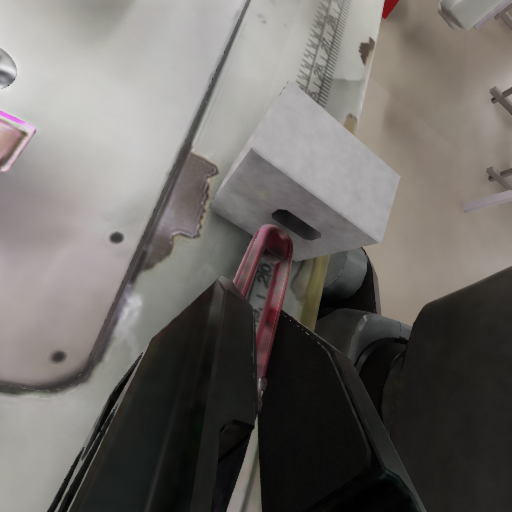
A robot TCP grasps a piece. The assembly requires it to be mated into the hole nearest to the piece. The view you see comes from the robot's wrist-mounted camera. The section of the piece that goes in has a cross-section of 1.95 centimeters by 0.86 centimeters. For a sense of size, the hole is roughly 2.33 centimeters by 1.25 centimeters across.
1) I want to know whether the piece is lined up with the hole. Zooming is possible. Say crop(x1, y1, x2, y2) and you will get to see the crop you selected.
crop(170, 150, 350, 330)
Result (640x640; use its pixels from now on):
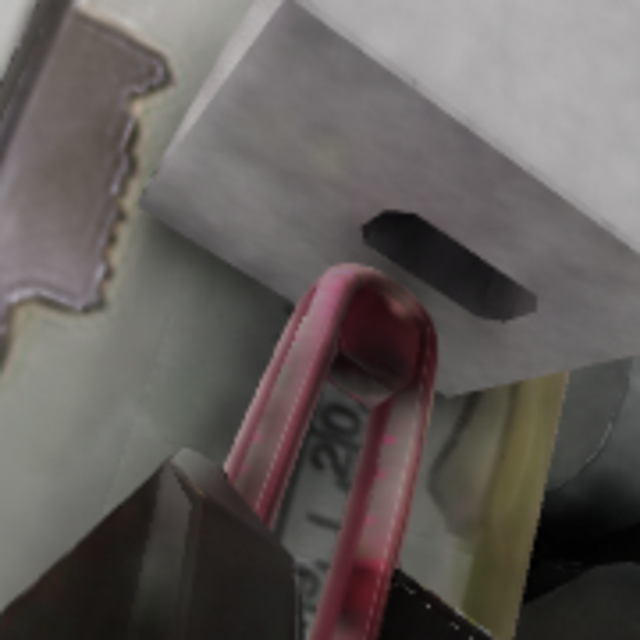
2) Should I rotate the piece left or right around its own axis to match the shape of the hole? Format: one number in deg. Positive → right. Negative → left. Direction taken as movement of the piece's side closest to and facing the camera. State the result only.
-1
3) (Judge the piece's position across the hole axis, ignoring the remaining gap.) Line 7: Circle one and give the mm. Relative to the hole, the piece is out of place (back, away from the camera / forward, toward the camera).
Back, away from the camera, 5.0 mm
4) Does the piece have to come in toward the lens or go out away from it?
in
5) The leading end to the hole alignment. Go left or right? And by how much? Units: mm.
6.4 mm right
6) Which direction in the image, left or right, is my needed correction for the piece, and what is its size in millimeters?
Right, 6.4 mm
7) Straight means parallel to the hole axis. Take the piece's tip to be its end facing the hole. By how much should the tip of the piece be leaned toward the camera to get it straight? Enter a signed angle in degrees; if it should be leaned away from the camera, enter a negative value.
23°
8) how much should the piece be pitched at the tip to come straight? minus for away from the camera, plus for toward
+23°
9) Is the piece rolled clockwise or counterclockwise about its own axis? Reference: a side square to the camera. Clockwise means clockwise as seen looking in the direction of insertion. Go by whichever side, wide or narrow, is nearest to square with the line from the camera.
clockwise
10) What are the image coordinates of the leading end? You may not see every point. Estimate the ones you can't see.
(383, 292)
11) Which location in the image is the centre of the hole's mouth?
(449, 269)
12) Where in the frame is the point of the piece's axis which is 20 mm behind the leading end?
(347, 405)
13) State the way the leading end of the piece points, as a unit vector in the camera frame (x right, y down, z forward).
[0.26, -0.70, 0.67]
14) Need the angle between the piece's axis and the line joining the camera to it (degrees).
42
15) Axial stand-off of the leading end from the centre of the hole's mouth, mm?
4.0 mm
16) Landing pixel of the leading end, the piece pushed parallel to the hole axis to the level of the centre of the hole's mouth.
(394, 266)
